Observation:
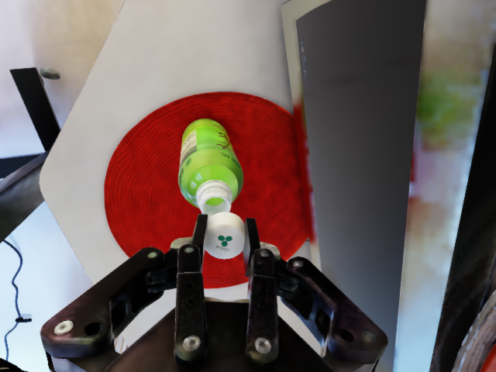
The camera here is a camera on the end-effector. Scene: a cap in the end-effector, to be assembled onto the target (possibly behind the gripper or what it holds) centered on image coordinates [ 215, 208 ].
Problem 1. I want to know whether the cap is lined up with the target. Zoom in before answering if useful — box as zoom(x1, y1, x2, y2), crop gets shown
zoom(170, 170, 270, 270)
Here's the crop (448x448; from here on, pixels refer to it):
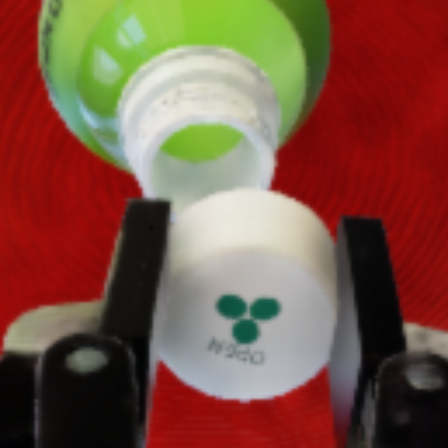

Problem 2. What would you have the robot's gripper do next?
Tilt the cap's tail end 7° to the right, pivoting on its leading end. Move the cap 4.3 mm to the left and 2.3 mm toward the viewer. Then guide it straight on.

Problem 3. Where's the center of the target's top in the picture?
(207, 171)

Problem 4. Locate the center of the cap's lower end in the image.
(247, 263)

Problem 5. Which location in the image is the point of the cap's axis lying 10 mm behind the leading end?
(247, 299)

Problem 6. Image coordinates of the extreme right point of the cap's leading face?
(337, 252)

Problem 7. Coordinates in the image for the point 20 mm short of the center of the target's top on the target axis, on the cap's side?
(216, 230)

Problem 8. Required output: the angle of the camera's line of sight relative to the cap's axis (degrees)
34

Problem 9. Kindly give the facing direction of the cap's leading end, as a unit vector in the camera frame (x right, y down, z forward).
[-0.07, -0.42, 0.91]

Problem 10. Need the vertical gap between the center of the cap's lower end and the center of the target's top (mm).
28.1

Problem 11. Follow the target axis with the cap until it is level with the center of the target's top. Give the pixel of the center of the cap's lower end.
(231, 178)

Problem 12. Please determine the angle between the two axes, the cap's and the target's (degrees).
7
